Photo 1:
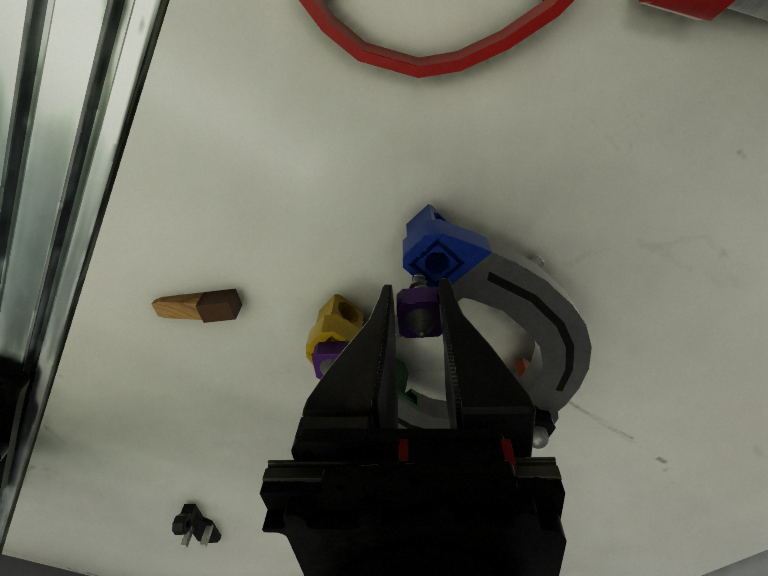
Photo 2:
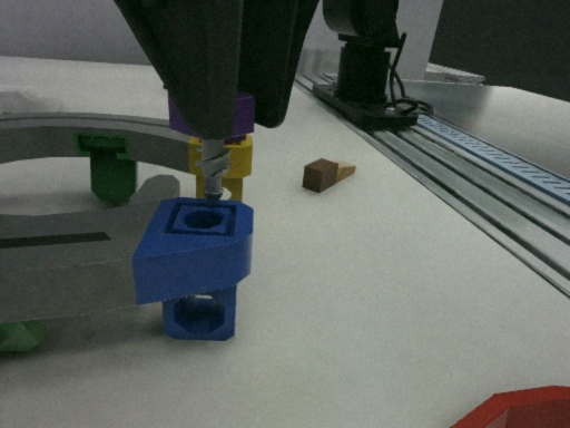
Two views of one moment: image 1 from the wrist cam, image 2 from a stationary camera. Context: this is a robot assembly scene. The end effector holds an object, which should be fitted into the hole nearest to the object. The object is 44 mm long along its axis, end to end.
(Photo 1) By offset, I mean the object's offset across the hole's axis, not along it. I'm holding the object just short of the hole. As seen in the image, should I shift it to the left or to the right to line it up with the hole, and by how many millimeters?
To the right, 10.2 mm

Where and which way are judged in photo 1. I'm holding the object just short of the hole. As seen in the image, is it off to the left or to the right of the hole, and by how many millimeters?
To the left, 10.2 mm

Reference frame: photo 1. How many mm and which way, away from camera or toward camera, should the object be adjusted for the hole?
5.0 mm toward the camera.

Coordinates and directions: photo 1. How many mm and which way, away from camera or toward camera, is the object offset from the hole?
5.0 mm away from the camera.

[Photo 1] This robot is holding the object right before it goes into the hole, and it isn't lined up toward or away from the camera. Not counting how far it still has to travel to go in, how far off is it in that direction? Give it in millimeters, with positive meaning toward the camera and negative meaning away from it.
-5.0 mm

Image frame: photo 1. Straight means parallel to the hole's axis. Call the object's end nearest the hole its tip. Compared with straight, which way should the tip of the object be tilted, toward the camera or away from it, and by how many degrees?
Away from the camera, 2°

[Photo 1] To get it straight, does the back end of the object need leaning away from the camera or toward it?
Toward the camera

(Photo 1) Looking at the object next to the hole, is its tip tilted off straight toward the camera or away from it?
Its tip is tilted off toward the camera.
